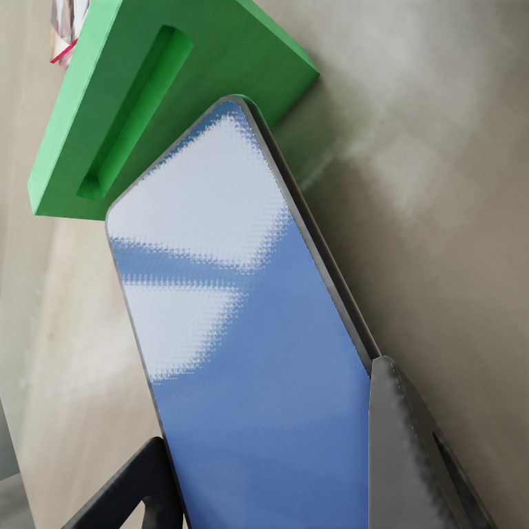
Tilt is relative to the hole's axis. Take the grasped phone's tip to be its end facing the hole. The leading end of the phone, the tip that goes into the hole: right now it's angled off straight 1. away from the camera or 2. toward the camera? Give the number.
2
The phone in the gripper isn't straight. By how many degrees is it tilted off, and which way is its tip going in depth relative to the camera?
2°, tip toward the camera
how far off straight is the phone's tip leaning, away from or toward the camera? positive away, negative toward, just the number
-2°
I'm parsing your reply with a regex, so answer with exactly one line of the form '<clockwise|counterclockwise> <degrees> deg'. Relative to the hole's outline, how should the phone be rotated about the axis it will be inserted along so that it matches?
counterclockwise 10 deg
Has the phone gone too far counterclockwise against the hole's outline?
No
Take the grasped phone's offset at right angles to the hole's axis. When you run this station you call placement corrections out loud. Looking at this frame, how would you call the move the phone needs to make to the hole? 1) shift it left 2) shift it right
1
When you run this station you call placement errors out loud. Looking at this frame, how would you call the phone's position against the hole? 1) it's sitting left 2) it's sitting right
2
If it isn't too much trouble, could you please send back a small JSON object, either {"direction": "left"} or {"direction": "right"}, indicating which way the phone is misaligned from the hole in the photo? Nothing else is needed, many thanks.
{"direction": "right"}
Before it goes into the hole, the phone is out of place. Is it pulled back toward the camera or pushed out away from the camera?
Pushed out
